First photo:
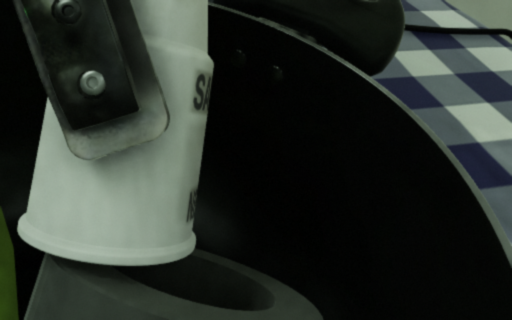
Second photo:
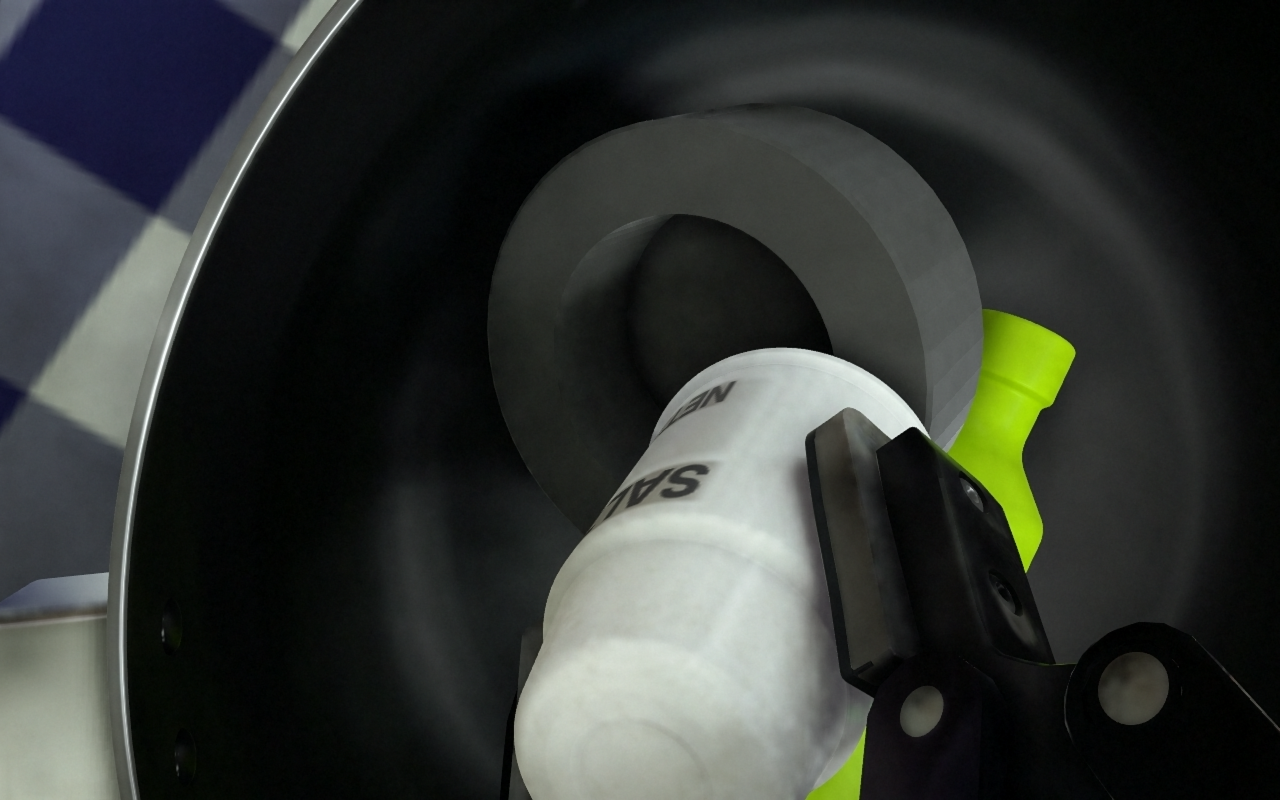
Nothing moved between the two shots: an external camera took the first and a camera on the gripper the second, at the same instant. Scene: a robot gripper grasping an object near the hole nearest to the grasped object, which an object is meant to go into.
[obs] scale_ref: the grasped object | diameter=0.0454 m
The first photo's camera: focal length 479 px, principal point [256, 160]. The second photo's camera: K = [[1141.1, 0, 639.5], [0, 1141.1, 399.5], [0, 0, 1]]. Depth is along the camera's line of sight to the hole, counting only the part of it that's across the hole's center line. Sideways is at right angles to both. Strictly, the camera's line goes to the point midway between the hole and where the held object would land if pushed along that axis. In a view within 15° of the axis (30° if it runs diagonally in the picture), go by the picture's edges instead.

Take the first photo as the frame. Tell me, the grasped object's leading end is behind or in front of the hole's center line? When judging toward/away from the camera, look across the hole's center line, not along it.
in front
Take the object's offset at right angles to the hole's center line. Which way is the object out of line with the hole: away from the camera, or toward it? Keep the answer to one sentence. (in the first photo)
It is out of line toward the camera.
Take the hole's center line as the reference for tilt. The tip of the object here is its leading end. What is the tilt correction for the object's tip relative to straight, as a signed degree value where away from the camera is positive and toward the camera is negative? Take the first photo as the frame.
-6°
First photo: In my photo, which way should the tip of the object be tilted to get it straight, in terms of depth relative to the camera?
Toward the camera
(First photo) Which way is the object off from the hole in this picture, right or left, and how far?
Left, 24 mm
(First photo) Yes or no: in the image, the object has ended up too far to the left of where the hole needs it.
Yes
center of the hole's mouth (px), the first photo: [191, 274]
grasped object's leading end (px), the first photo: [110, 235]
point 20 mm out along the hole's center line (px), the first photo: [212, 207]
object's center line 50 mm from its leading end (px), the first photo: [140, 48]
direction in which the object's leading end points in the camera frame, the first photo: [-0.18, 0.98, 0.10]
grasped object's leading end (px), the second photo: [791, 489]
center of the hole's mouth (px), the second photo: [686, 372]
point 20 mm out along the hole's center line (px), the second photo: [624, 408]
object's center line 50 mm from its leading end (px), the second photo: [698, 668]
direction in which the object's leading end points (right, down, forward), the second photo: [0.33, -0.34, 0.88]
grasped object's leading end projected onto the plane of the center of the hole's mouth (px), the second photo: [805, 476]
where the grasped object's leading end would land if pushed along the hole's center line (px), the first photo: [104, 255]
